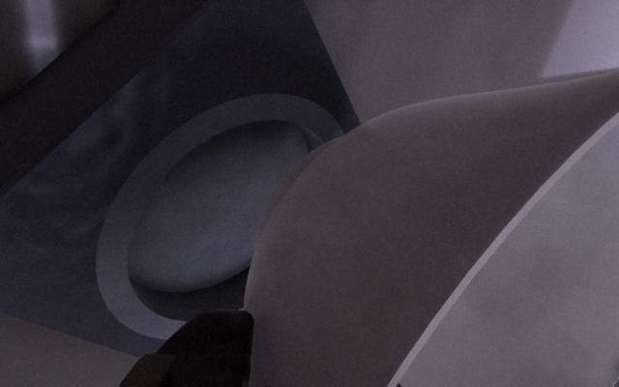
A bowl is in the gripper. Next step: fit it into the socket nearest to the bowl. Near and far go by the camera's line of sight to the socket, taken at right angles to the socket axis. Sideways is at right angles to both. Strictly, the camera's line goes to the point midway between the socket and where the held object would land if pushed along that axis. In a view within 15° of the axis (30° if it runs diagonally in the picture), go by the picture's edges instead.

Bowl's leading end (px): (336, 223)
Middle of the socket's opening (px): (245, 228)
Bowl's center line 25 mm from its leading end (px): (397, 268)
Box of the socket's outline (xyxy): [127, 119, 334, 320]
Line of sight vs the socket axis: 49 degrees
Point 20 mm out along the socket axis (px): (277, 262)
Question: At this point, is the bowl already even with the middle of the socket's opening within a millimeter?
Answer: No
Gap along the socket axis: 34.2 mm
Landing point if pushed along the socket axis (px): (271, 168)
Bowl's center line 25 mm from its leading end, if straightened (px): (398, 275)
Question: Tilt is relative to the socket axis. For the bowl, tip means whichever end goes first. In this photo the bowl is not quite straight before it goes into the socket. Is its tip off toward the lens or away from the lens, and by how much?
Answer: Away from the lens, 7°
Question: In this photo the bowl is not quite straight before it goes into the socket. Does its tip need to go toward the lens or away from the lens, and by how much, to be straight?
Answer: Toward the lens, 7°
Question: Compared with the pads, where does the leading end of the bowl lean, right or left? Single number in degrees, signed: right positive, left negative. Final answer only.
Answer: -30
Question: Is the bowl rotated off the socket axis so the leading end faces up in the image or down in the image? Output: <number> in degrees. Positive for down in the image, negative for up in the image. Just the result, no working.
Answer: 2
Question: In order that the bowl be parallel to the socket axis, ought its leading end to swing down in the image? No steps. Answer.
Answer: No
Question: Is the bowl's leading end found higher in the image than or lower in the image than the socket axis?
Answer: Higher
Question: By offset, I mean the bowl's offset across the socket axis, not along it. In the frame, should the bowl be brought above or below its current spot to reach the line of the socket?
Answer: Below
